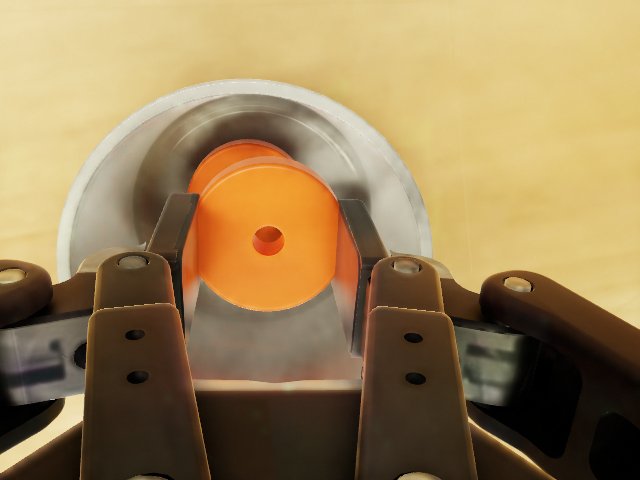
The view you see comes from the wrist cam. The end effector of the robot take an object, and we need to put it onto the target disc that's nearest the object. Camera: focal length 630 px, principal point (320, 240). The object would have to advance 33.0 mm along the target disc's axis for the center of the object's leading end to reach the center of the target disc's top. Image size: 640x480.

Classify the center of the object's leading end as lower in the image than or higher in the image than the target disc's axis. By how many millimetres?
Higher, 2.6 mm
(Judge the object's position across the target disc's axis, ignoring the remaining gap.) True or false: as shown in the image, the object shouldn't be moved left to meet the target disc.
False
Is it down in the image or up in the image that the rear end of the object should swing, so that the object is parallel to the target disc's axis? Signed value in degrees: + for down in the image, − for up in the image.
-1
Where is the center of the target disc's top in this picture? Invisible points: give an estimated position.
(248, 205)
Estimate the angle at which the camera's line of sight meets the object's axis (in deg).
17°
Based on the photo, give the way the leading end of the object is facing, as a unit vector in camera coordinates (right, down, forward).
[-0.08, -0.31, 0.95]
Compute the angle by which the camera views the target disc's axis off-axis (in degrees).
15°
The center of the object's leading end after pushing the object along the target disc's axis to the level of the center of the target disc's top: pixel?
(268, 196)
